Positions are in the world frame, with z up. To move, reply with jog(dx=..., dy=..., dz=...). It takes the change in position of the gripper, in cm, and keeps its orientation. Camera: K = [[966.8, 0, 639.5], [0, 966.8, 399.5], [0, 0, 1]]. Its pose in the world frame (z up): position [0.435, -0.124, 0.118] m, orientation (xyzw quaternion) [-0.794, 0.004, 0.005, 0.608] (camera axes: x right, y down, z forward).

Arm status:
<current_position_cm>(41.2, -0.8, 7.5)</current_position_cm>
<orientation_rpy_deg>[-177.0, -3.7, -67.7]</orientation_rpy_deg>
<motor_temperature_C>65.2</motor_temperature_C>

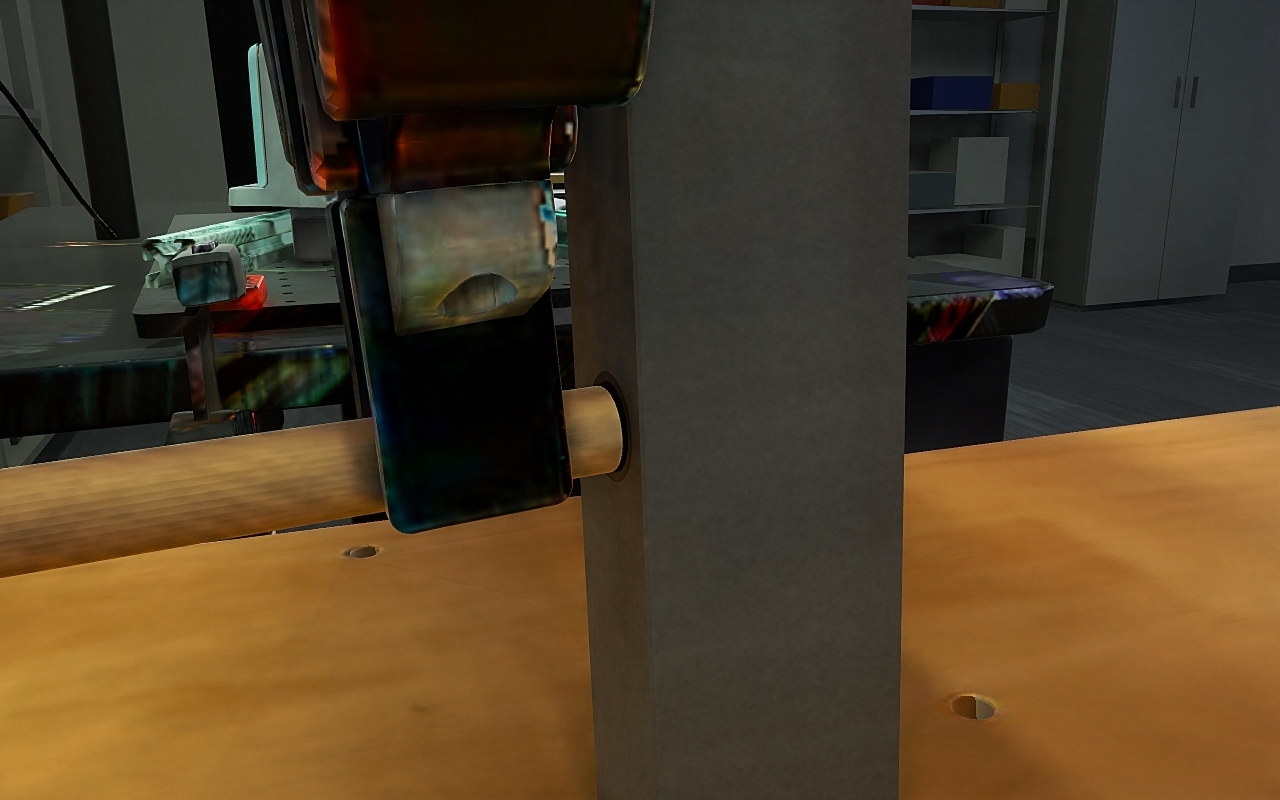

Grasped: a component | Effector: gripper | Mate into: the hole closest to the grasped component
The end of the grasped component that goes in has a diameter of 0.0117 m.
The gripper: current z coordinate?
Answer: 7.5 cm
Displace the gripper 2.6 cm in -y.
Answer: jog(dx=0.0, dy=-2.6, dz=0.0)
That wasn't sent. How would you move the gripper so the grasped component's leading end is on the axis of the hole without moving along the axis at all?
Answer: jog(dx=-0.2, dy=0.6, dz=-0.2)
